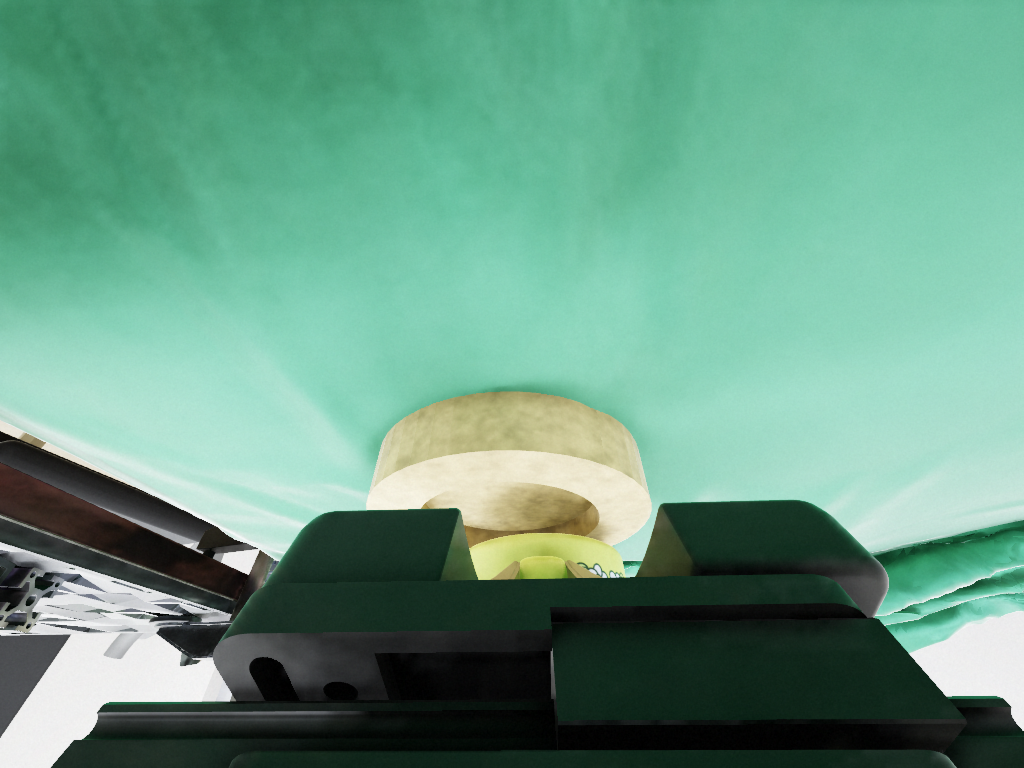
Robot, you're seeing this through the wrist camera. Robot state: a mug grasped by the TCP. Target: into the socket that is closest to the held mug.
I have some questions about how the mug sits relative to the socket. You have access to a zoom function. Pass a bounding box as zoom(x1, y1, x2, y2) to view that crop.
zoom(370, 320, 760, 710)
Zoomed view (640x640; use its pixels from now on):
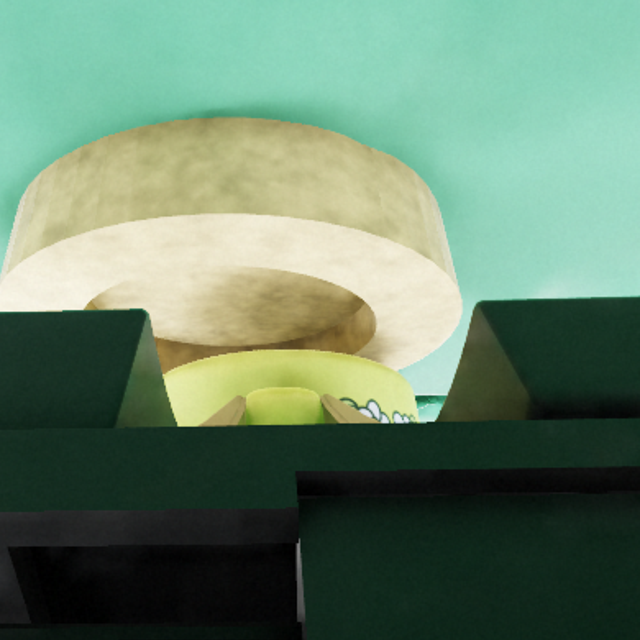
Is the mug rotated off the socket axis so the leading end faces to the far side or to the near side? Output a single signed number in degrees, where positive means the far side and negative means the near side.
0
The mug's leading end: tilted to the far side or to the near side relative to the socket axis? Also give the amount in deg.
0°
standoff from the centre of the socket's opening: 12.1 mm
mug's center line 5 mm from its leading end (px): (278, 411)
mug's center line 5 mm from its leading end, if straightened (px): (278, 411)
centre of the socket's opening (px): (228, 333)
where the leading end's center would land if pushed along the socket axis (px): (276, 356)
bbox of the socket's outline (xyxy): [79, 266, 376, 379]
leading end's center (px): (278, 394)
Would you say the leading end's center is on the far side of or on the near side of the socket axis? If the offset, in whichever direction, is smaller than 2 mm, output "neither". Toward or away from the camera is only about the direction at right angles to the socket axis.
far side
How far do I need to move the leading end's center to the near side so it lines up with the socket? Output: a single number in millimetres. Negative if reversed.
20.6
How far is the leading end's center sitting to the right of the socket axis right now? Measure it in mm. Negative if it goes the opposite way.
15.2
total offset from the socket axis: 25.6 mm
